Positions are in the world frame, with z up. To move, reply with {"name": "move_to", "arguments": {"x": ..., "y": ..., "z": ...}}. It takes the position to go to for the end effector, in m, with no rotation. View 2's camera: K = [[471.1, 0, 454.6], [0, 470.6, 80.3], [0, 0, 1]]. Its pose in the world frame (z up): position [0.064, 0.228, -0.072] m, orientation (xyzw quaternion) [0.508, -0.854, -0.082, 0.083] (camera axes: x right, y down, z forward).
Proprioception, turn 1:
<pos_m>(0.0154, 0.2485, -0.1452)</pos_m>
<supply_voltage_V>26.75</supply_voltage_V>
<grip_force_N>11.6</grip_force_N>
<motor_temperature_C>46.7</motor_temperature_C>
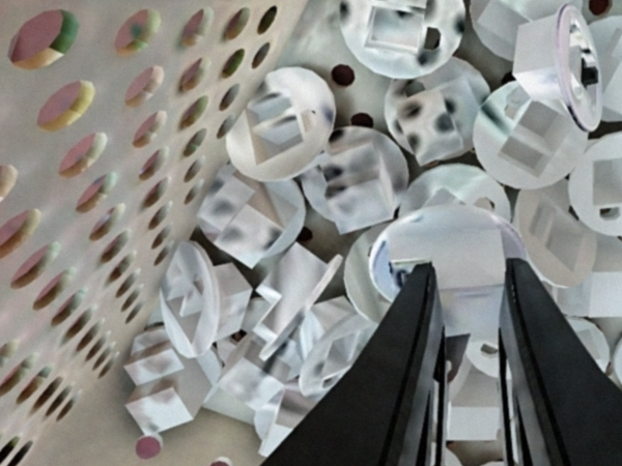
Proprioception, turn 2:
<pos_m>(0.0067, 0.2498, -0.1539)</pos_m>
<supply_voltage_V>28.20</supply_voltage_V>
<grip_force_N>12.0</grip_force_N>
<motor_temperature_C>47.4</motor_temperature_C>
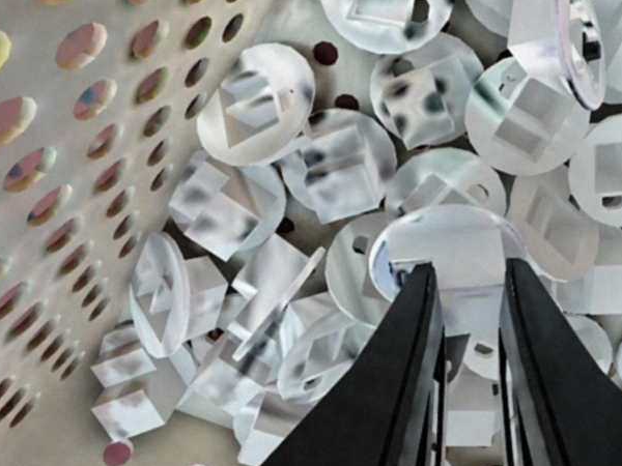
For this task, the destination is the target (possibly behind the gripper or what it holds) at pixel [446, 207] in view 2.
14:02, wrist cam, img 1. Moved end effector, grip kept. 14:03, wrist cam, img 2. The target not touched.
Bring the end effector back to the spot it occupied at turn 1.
{"name": "move_to", "arguments": {"x": 0.0154, "y": 0.2485, "z": -0.1452}}
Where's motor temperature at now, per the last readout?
47.4 C
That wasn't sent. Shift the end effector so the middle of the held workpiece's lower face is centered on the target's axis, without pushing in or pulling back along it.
{"name": "move_to", "arguments": {"x": 0.0046, "y": 0.2501, "z": -0.1539}}
